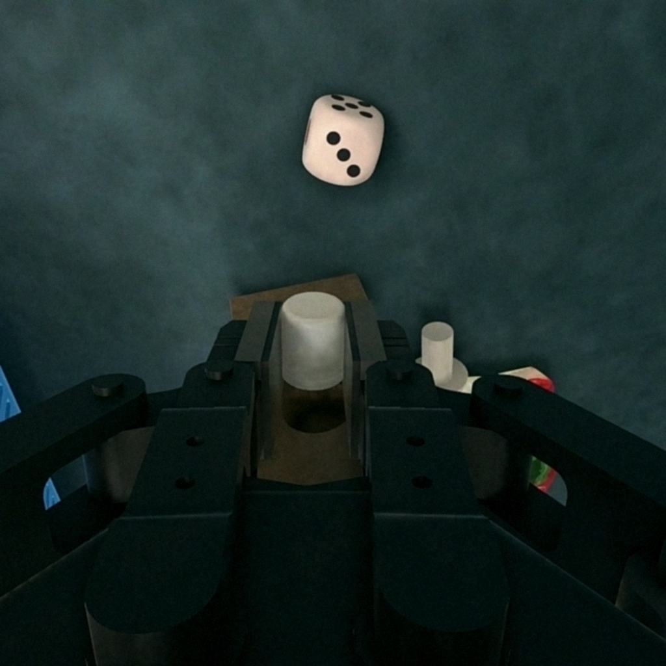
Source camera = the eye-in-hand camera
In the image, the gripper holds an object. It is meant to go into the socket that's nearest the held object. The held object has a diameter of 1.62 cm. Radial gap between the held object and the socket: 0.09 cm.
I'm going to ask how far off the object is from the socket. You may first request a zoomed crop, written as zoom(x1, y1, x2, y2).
zoom(240, 270, 460, 490)
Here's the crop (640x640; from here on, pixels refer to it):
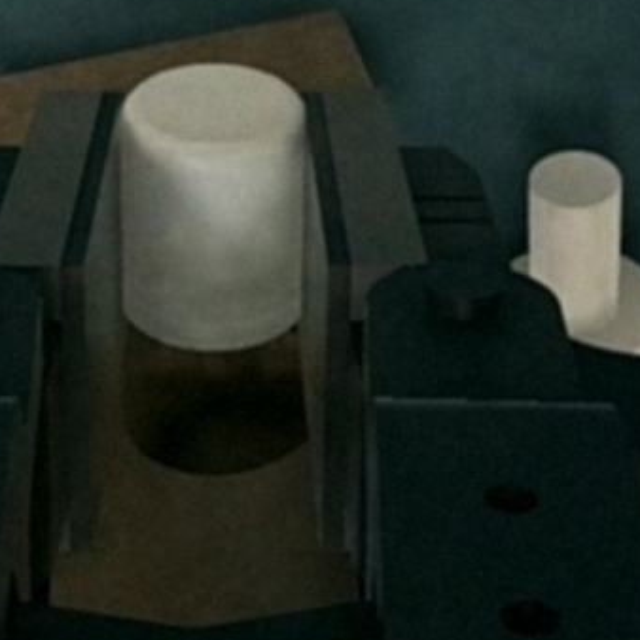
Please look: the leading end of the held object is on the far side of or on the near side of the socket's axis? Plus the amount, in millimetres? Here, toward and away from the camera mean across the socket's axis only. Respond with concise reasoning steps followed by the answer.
Leading end at (213, 292), socket at (225, 394)
Gap along the axis ≈ 5.8 mm
Pushed straight in, it lands at (221, 340)
Its miss has a component of 53.6 px to the far side
Scale that way ≈ 8.19 px/mm
Offset = 53.6 / 8.19 = 6.5 mm
So: 6.5 mm to the far side
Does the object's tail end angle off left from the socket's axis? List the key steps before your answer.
Leading end at (213, 292)
10 mm back along its center line: (213, 194)
If it were straight, that would be at (199, 202)
The difference has a component of 15.9 px right
At about 12.2 px/mm, that's 15.9 / 12.2 = 1.3 mm
Its tail end leans asin(1.3 / 10) = 7° that way, so its leading end points left
So: no
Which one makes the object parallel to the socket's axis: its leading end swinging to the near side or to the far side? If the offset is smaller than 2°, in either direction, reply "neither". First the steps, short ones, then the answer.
If it were straight, the object would be seen about 48° from end-on
It's seen about 53° from end-on
Its tail end leans 53 - 48 = 5° to the far side, so its leading end points to the near side
So: far side
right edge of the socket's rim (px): (330, 376)
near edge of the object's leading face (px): (224, 351)
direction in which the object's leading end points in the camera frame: [-0.02, 0.83, 0.55]
